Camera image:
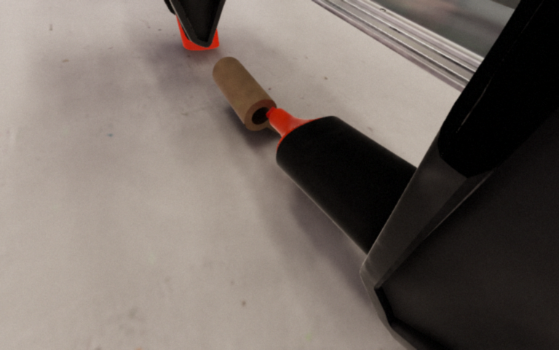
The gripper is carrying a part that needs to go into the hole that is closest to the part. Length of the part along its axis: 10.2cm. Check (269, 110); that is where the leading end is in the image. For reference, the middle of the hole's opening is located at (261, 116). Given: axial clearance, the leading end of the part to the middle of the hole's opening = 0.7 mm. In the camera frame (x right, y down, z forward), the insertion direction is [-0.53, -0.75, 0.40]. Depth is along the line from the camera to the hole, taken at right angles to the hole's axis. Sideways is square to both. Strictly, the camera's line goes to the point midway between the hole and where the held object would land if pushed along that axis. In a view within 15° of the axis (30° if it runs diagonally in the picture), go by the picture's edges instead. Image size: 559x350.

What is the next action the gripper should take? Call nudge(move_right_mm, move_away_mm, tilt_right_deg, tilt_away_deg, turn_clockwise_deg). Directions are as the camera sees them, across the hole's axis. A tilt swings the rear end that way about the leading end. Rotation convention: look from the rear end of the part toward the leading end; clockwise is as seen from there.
nudge(-4.0, 0.0, -8, 11, 0)
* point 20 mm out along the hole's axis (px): (286, 147)
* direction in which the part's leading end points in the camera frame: [-0.54, -0.60, 0.58]
